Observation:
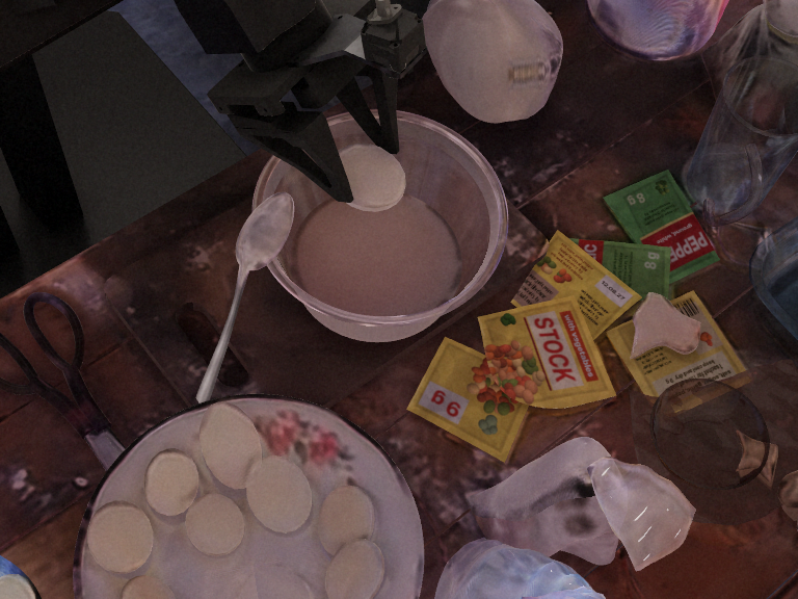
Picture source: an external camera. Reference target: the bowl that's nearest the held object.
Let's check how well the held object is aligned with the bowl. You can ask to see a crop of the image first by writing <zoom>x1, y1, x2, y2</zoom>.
<zoom>170, 50, 640, 520</zoom>
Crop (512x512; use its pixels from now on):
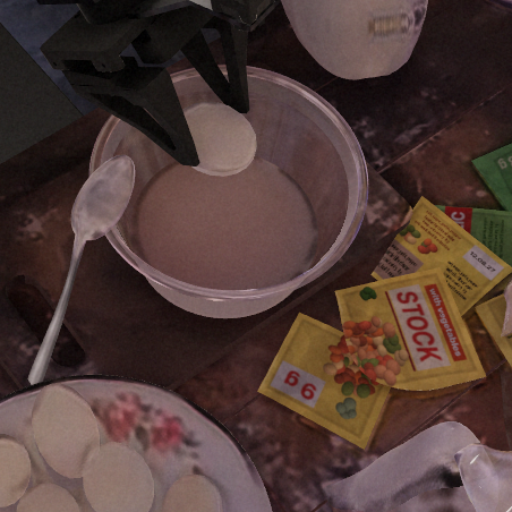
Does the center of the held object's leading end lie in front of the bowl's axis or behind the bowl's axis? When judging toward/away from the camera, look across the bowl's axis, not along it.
in front
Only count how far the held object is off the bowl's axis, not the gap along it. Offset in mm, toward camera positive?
16 mm
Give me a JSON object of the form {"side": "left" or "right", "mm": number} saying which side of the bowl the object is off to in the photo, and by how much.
{"side": "left", "mm": 11}
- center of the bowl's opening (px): [229, 174]
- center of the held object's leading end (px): [214, 140]
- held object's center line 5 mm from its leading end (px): [214, 136]
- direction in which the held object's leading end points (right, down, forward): [-0.07, 0.47, 0.88]
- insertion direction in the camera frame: [-0.07, 0.49, 0.87]
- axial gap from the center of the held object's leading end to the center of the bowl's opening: 59 mm
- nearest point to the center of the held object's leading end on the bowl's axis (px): [235, 120]
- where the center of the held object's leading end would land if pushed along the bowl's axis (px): [210, 194]
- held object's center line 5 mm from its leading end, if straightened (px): [214, 135]
